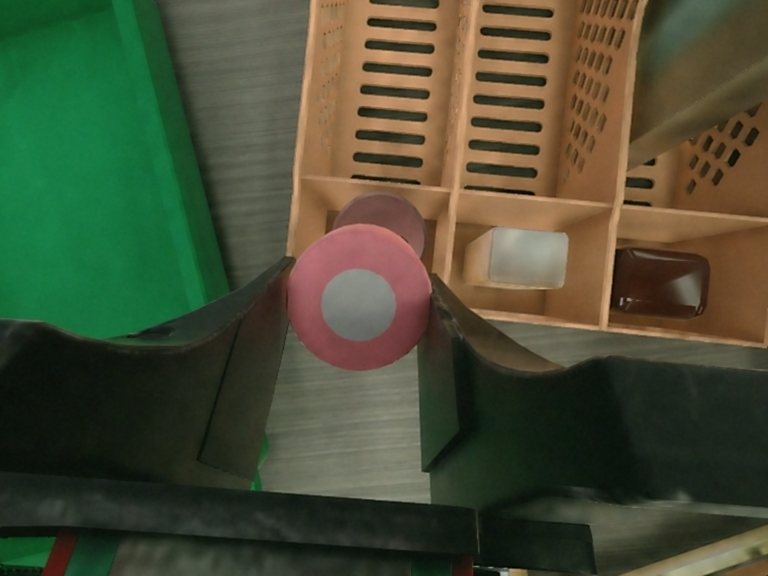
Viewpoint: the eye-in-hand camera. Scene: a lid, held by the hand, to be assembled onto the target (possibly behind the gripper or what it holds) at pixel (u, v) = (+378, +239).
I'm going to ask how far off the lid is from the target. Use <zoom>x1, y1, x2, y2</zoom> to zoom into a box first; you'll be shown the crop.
<zoom>230, 110, 520, 400</zoom>
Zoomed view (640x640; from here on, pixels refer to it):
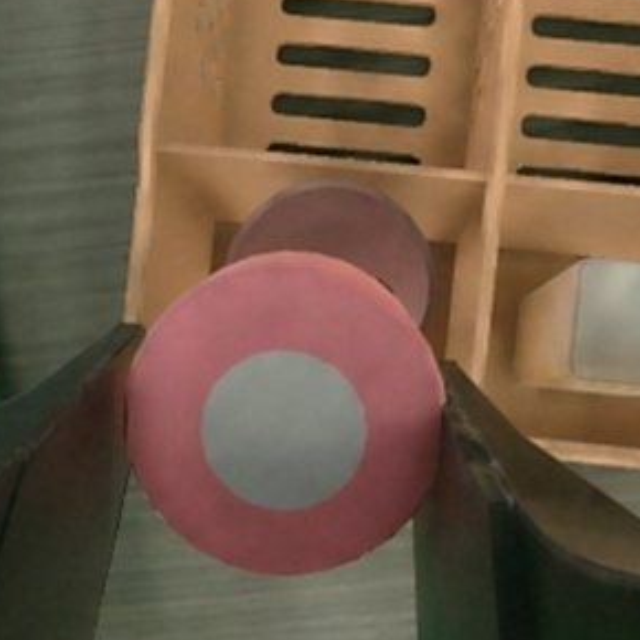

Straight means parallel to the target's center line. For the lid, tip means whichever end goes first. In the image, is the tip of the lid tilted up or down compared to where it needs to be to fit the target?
up

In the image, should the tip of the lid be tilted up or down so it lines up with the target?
down

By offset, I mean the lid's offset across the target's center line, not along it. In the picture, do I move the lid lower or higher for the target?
Move it higher in the picture.

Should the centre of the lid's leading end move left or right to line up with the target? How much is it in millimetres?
right, 4.4 mm
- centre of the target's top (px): x=328, y=285
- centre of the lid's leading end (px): x=292, y=391
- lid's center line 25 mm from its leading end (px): x=283, y=431
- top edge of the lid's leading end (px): x=290, y=250
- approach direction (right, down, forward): [0.03, 0.01, 1.00]
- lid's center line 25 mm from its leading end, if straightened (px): x=275, y=390
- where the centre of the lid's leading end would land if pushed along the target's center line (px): x=306, y=393
